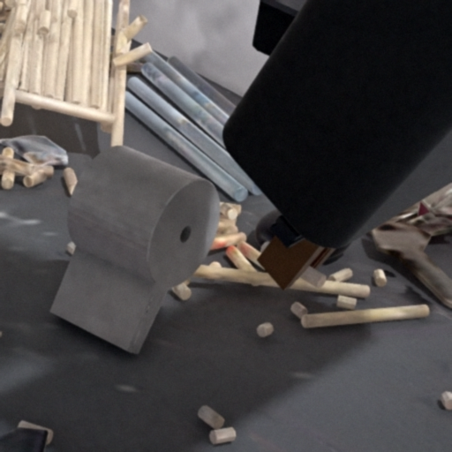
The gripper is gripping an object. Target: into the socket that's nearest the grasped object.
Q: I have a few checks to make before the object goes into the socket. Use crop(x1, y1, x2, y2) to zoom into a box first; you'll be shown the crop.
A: crop(130, 140, 360, 370)
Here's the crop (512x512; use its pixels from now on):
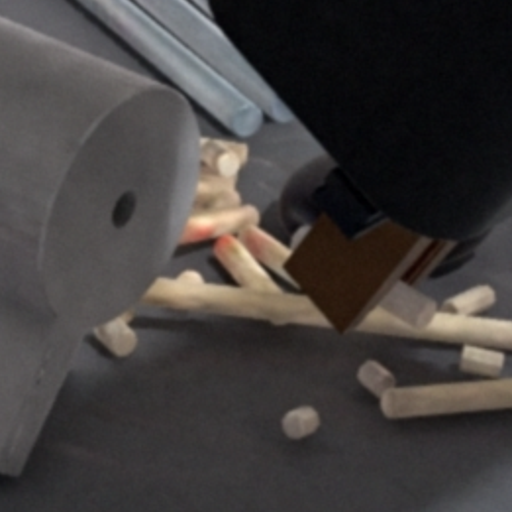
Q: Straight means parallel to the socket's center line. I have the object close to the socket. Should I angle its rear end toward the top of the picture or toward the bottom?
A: Top
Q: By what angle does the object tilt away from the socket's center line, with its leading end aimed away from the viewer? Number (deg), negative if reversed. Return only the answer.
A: -3
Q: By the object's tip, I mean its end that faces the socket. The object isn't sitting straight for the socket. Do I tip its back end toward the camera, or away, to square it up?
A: Toward
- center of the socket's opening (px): (124,209)
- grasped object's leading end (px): (299,238)
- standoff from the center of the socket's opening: 29.1 mm
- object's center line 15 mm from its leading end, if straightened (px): (384,275)
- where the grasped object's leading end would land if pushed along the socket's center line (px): (141,170)
